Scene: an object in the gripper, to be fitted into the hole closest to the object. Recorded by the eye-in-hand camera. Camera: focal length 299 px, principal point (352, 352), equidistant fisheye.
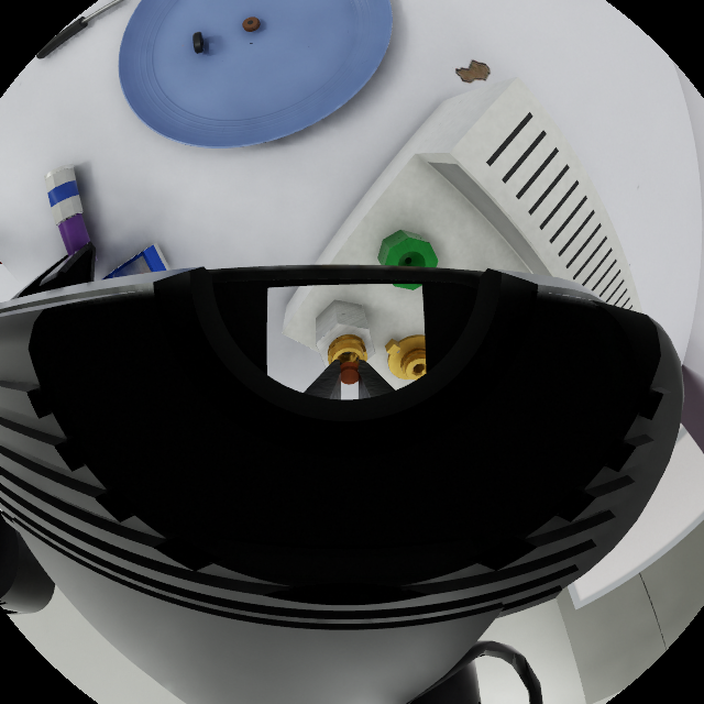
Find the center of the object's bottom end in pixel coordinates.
(349, 369)
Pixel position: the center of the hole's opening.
(348, 361)
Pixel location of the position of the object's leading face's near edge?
(348, 360)
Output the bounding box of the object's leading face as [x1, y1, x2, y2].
[338, 360, 360, 378]
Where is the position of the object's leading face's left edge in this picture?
(338, 370)
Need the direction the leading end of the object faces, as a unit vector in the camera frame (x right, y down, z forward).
[-0.02, -0.50, 0.87]
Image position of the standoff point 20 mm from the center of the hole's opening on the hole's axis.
(351, 384)
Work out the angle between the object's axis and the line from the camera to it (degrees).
33 degrees
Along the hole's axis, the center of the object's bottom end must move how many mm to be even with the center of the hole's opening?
12 mm
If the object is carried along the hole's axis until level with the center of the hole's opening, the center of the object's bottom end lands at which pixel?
(347, 356)
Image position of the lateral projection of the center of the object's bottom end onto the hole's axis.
(350, 375)
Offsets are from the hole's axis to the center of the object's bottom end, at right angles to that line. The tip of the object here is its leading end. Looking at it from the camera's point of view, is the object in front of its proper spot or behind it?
front
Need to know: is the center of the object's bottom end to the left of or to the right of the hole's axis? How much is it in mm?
0 mm
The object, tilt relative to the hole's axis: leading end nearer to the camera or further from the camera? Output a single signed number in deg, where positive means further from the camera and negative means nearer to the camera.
7
